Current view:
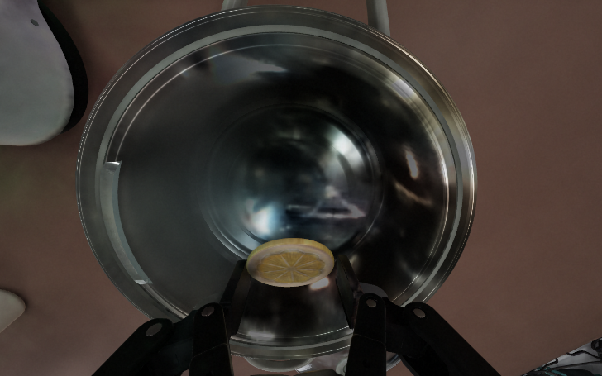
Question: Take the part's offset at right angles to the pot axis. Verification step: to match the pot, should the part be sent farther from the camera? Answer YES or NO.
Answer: NO
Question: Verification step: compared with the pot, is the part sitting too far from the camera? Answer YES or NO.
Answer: YES
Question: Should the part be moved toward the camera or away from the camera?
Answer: toward the camera
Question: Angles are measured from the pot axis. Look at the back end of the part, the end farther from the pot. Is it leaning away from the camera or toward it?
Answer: Away
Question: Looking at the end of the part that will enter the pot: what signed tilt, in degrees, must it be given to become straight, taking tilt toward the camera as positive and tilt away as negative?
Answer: -20°
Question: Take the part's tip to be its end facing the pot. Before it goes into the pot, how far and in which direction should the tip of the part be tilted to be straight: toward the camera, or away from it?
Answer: 20° away from the camera
